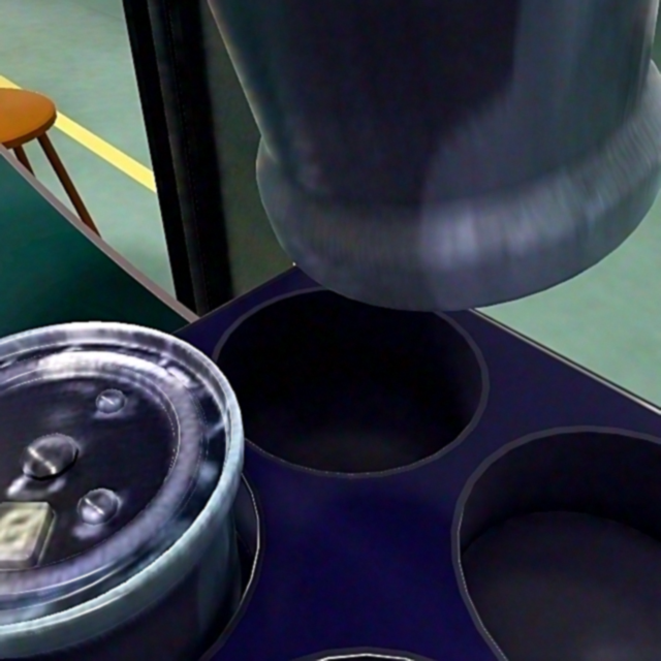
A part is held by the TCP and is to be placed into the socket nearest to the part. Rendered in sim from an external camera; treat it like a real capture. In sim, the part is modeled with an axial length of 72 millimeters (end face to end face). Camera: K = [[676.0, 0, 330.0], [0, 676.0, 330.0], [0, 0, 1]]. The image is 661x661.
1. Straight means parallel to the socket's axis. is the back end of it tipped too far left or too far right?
left

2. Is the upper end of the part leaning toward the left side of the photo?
Yes

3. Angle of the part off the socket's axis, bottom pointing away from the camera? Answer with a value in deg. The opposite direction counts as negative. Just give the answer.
10.4

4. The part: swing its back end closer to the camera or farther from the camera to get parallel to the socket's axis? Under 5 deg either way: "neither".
Farther

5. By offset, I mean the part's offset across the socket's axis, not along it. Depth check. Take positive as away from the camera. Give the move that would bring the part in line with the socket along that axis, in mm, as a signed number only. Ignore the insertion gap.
+19
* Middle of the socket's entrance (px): [347, 367]
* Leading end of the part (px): [454, 172]
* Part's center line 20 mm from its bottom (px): [441, 74]
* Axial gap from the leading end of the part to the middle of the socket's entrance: 70 mm
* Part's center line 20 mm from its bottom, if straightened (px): [468, 62]
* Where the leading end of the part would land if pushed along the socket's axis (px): [420, 423]
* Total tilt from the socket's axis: 16.6 deg
